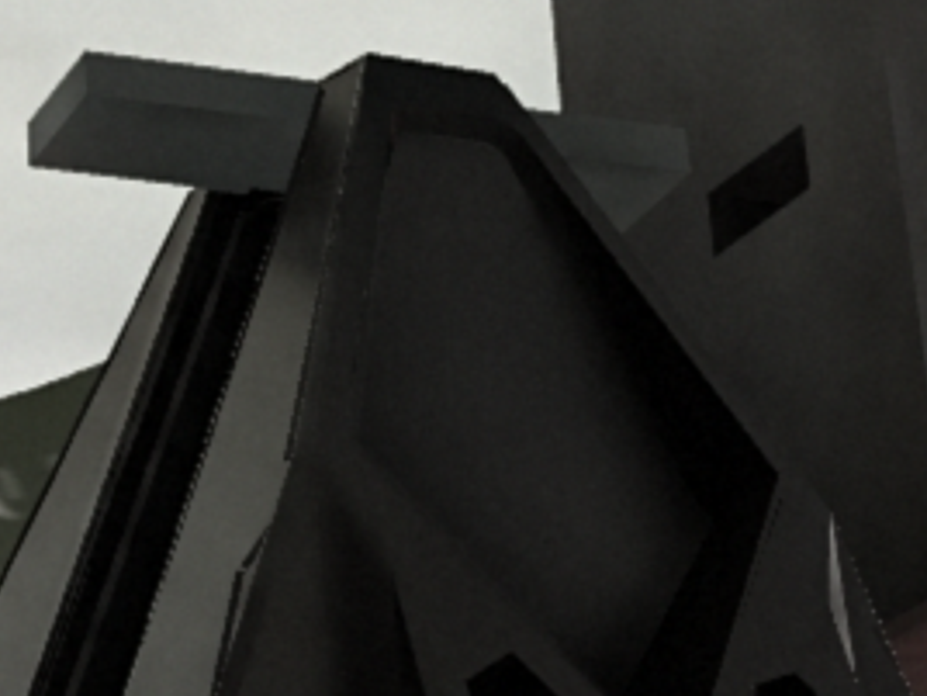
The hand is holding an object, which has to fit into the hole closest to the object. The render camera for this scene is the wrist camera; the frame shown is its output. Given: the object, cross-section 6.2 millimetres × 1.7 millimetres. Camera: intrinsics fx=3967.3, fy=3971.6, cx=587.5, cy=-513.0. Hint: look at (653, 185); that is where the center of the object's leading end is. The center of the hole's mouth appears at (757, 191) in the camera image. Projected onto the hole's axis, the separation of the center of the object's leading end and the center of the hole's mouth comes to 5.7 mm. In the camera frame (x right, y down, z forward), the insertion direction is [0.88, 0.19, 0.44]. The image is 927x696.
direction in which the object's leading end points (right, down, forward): [0.87, 0.18, 0.46]
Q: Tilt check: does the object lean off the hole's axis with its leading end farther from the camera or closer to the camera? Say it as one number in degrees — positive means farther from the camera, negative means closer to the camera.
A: 1
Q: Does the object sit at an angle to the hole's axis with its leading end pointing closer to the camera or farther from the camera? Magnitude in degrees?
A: farther, 1 degree
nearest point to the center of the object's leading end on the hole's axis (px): (624, 173)
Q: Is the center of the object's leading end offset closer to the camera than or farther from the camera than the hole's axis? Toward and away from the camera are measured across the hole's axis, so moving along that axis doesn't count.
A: closer
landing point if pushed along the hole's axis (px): (787, 203)
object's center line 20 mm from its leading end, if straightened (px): (142, 117)
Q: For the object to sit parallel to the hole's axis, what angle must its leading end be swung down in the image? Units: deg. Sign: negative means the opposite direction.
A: 1
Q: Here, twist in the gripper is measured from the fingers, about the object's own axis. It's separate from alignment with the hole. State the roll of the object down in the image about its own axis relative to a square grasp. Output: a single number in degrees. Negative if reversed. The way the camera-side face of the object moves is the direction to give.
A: 0
